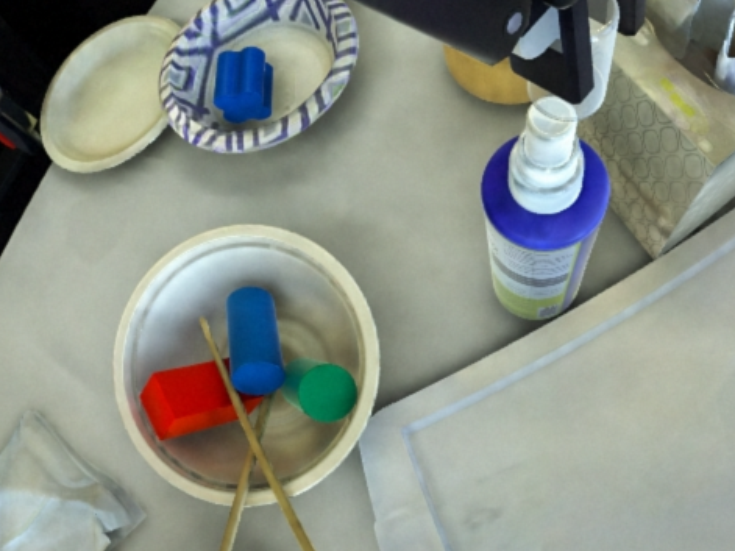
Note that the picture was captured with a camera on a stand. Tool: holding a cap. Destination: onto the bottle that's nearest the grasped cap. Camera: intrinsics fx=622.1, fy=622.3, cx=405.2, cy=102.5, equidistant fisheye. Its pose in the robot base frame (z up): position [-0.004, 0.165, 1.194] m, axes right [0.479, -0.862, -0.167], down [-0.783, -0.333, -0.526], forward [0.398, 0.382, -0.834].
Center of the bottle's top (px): [551, 116]
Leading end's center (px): [566, 86]
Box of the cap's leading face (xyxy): [527, 53, 605, 121]
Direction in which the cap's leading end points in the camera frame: [0.15, 0.50, 0.85]
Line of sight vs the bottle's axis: 30.6°
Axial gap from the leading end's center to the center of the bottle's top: 17.9 mm
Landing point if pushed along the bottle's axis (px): [563, 118]
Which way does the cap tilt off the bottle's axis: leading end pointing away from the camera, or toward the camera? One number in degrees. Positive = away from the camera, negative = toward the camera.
1.5
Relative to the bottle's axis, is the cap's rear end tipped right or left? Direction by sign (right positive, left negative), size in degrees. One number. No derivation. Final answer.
1.4
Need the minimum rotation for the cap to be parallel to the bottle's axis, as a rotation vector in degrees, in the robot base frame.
[-2, 1, 0]
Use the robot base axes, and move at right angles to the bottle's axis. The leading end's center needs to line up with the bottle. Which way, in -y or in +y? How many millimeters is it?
+y, 3.7 mm
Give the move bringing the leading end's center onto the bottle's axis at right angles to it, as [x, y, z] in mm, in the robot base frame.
[-0.9, 3.7, 0.0]
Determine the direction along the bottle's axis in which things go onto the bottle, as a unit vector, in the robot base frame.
[0.00, 0.00, -1.00]
